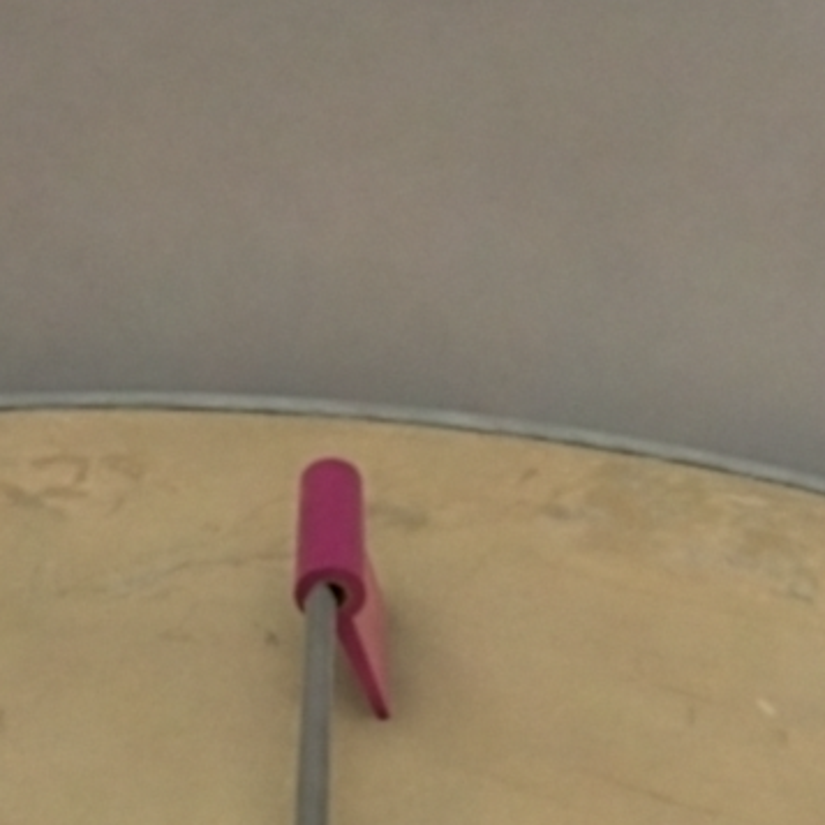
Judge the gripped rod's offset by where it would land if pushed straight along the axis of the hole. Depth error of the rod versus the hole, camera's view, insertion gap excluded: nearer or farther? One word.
nearer
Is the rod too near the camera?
Yes
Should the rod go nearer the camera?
No
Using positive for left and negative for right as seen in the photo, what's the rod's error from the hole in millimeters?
+2.2 mm
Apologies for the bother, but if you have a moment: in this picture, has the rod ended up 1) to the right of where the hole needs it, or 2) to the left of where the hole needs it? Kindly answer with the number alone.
2
